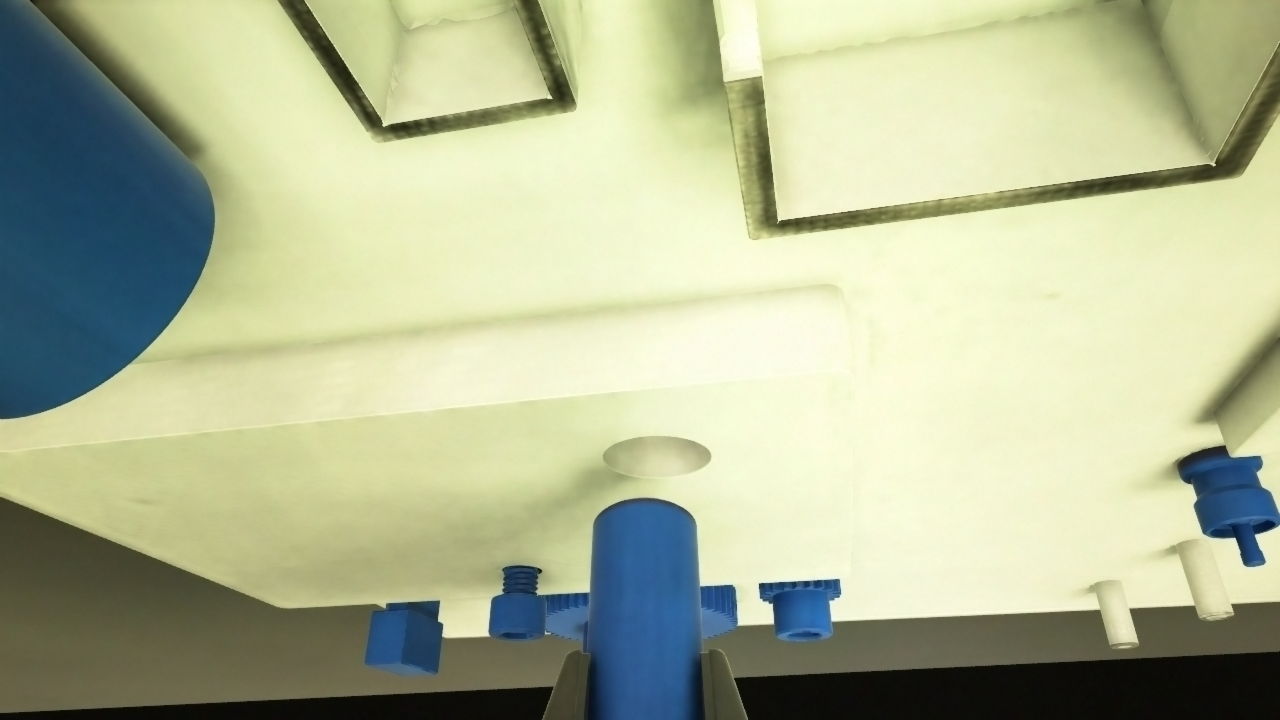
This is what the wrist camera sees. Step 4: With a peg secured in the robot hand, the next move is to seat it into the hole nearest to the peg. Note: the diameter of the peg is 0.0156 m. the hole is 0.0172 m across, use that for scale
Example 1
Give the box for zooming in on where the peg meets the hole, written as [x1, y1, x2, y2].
[430, 210, 940, 720]
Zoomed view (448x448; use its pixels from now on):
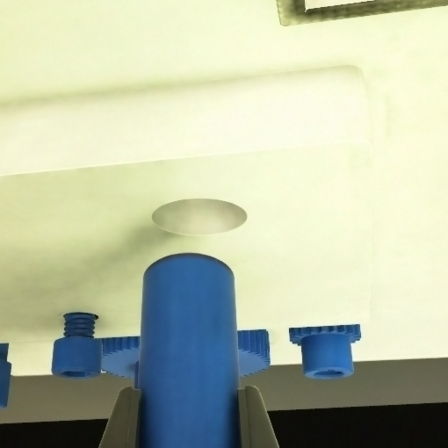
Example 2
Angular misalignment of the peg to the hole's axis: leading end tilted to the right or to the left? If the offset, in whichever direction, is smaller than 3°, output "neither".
neither
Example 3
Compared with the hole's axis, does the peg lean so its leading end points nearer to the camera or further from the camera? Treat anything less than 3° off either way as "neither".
further
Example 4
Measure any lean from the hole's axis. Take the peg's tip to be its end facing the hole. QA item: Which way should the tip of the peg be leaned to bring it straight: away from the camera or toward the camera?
The tip should be leaned 16° toward the camera.
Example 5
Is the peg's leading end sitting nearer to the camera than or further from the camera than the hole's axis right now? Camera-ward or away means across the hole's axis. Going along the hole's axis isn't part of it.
nearer
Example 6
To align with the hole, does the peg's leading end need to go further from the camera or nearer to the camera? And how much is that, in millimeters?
further, 3.0 mm
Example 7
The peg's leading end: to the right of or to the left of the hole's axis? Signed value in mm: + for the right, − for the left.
-1.9
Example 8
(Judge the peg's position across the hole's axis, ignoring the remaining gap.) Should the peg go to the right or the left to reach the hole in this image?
The right
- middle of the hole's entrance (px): (199, 218)
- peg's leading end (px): (188, 277)
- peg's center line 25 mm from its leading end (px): (189, 421)
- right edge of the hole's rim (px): (246, 218)
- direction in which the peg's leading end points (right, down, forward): [0.00, -0.71, 0.71]
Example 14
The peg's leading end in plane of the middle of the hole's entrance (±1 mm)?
no
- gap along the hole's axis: 12.1 mm
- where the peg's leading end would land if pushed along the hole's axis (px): (188, 212)
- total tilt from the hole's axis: 16°
